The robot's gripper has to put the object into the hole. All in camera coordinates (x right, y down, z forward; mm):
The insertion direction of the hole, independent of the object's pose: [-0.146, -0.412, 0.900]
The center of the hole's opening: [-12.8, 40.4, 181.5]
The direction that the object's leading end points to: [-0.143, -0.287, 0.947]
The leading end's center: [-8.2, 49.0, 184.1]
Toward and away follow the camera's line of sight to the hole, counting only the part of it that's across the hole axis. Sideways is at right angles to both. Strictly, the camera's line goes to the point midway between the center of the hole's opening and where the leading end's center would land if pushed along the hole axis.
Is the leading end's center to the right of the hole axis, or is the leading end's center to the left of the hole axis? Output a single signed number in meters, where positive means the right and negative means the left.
0.004

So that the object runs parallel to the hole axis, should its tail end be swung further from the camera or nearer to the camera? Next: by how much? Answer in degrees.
Further, 8 degrees

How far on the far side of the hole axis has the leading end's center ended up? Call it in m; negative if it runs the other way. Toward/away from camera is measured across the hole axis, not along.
0.009
